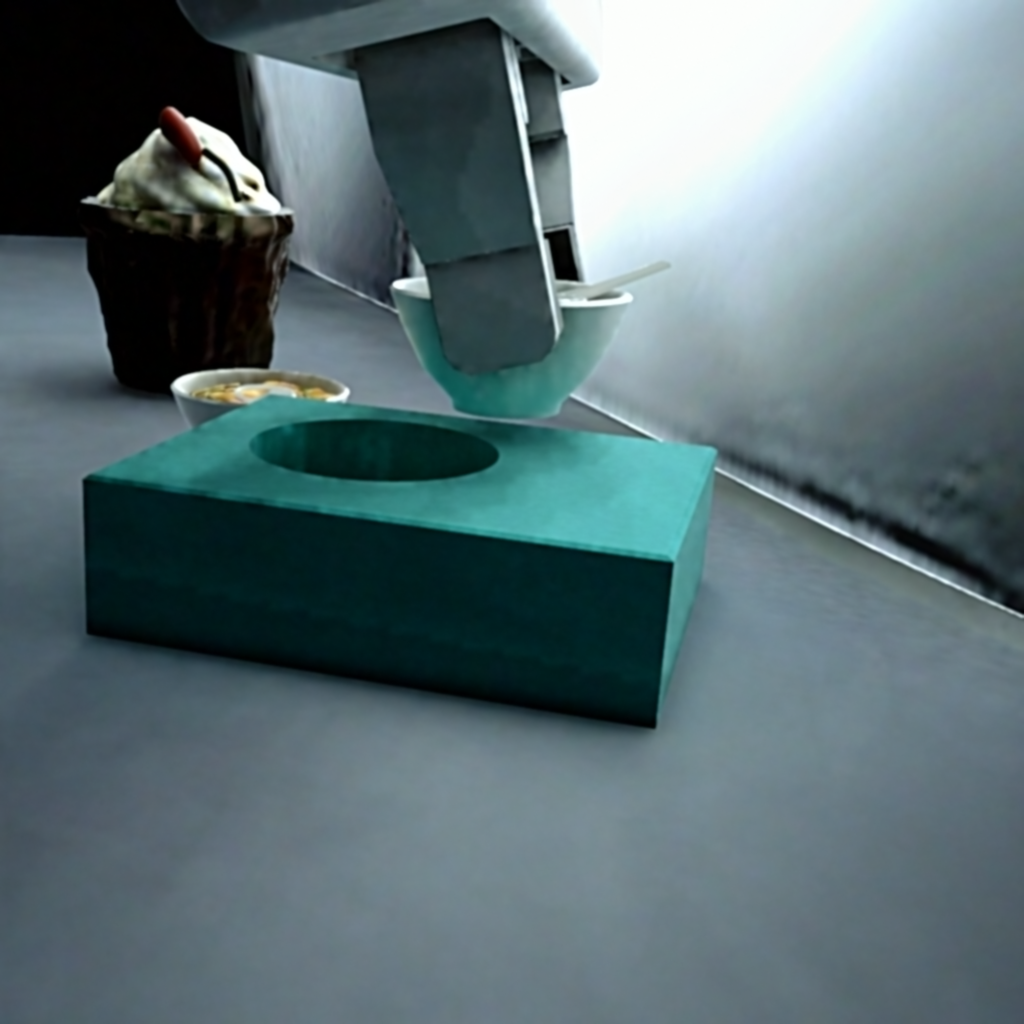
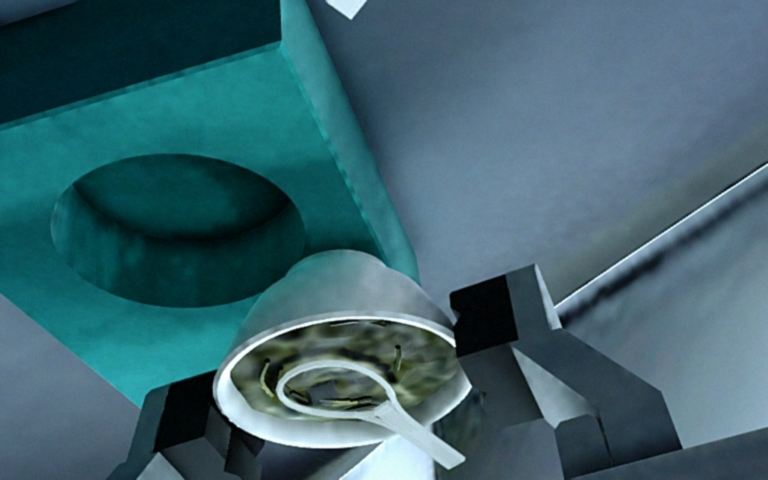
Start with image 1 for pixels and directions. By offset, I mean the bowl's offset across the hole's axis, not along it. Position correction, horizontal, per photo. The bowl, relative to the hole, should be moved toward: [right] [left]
Left
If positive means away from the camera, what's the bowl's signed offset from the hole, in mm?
+16.7 mm
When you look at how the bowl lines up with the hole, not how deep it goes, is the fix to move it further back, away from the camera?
No
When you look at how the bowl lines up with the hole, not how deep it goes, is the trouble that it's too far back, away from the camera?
Yes
